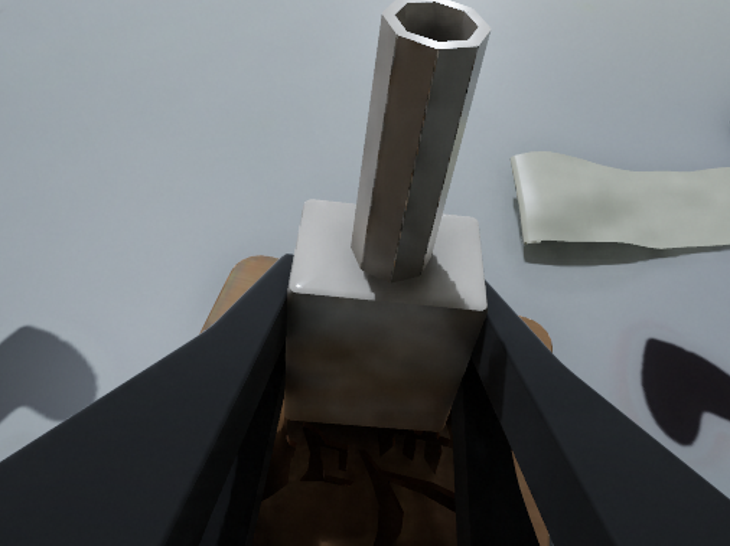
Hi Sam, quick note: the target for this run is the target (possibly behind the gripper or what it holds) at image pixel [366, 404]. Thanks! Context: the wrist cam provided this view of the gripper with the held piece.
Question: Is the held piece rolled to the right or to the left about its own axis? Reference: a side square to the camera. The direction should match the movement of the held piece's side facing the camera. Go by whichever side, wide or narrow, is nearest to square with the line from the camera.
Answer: Right
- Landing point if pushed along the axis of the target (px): [365, 386]
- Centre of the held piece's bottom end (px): [366, 379]
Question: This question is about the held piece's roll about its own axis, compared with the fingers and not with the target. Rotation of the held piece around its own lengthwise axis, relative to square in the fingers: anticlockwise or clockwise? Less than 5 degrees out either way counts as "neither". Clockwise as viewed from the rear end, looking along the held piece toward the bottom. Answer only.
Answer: neither
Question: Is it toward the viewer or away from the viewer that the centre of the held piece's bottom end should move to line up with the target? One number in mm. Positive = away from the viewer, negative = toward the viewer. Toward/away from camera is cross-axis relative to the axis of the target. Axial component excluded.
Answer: -3.9
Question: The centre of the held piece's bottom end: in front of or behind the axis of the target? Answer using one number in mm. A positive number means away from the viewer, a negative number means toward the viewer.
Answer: +3.9
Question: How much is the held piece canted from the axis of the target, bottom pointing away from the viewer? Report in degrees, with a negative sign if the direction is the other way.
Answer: 0
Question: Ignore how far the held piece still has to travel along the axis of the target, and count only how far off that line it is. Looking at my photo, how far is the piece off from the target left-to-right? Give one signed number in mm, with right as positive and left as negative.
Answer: -0.9 mm
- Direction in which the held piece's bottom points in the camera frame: [-0.15, 0.72, 0.67]
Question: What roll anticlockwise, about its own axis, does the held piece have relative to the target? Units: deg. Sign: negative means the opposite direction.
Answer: +10
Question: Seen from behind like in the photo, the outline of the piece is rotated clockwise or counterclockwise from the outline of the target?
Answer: counterclockwise
